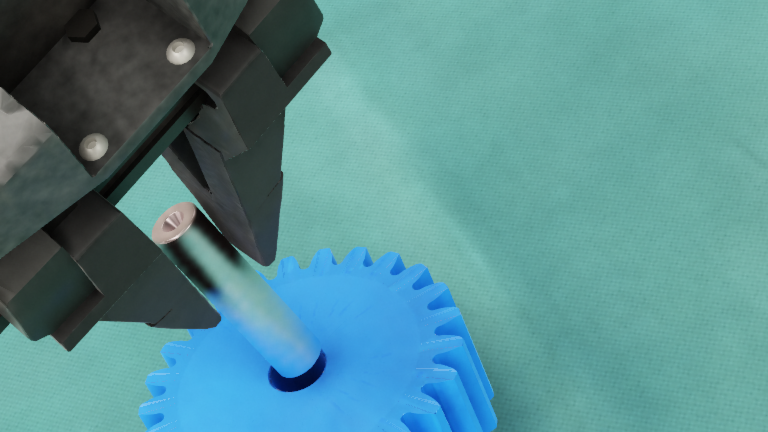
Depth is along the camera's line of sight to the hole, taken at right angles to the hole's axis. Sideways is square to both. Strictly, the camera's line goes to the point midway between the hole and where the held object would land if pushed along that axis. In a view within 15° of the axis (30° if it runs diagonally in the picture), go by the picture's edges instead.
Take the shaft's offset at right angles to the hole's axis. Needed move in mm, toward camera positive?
-2.7 mm
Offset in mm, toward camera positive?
2.7 mm
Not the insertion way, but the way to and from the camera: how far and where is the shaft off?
2.7 mm too close to the camera
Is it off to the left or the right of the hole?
right
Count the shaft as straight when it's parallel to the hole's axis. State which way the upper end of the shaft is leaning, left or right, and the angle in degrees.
Left, 13 degrees
